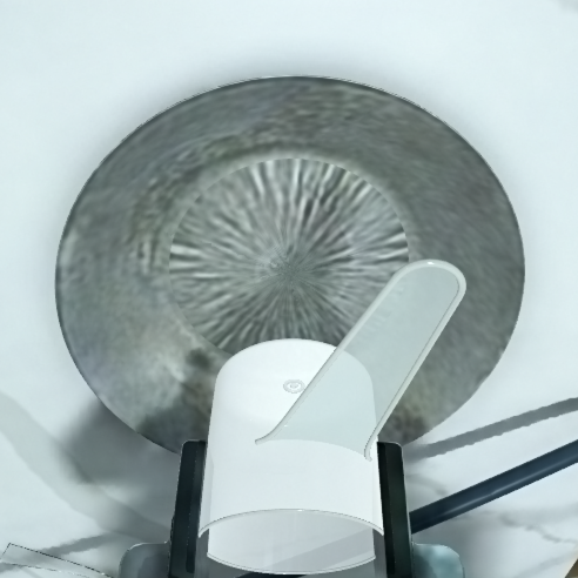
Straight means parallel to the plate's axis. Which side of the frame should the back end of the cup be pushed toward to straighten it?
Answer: Right

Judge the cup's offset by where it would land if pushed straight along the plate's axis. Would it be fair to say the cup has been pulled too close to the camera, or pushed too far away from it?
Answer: pushed

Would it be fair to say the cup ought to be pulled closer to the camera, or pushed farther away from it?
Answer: pulled

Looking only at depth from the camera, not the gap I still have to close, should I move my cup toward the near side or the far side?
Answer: Toward the near side.

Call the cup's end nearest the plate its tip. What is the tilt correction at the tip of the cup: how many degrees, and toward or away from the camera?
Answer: 12.7° away from the camera

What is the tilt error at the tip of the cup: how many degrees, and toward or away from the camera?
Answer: 12.7° toward the camera

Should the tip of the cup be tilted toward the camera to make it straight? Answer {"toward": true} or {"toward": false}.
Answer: {"toward": false}
